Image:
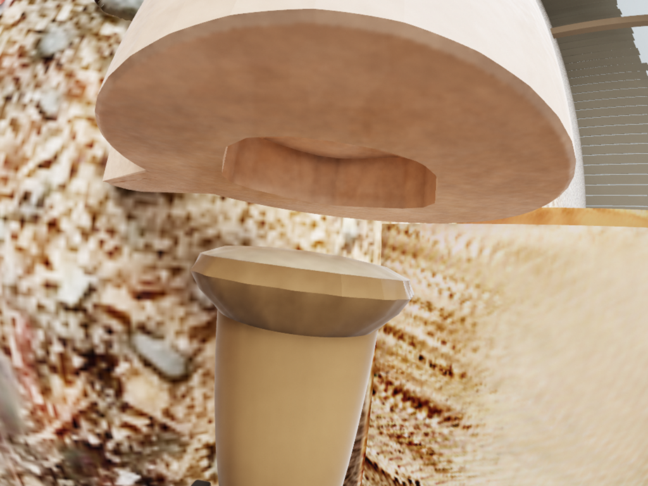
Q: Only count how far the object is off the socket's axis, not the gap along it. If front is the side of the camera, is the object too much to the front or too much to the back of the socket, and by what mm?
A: Too much to the front, 4 mm.
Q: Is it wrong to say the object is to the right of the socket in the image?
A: Yes
